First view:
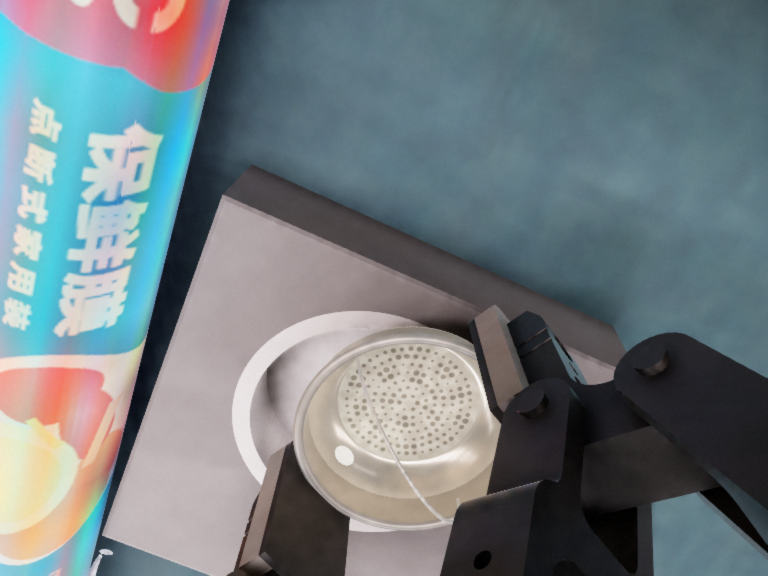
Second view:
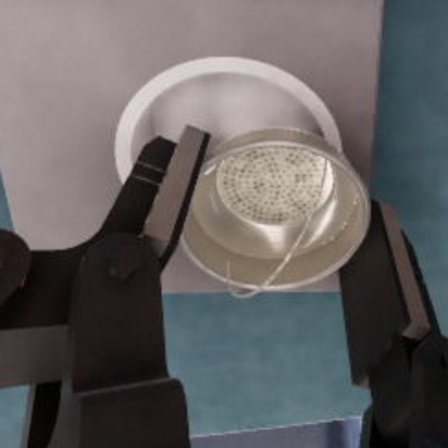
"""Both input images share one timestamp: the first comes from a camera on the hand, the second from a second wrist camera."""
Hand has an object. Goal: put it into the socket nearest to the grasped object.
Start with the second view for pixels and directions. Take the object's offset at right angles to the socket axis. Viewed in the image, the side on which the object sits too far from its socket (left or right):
Right
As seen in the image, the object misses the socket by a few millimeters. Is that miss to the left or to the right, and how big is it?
To the right, 14.4 mm
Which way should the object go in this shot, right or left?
It should go left.
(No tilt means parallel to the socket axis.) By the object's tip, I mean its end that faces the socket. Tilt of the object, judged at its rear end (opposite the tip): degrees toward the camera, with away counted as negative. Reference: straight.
-2°
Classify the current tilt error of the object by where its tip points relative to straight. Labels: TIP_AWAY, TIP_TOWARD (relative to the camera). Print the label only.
TIP_TOWARD
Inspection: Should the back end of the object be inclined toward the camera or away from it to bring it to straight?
The back end should be inclined 2° toward the camera.
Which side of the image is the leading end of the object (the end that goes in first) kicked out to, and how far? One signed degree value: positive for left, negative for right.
3°
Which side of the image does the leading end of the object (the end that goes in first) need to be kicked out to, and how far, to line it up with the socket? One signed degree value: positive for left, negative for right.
-3°
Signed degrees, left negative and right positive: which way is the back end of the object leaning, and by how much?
+3°
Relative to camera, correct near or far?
Near
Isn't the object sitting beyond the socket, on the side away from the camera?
Yes
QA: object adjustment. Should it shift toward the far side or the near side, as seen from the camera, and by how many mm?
Near side, 3.3 mm
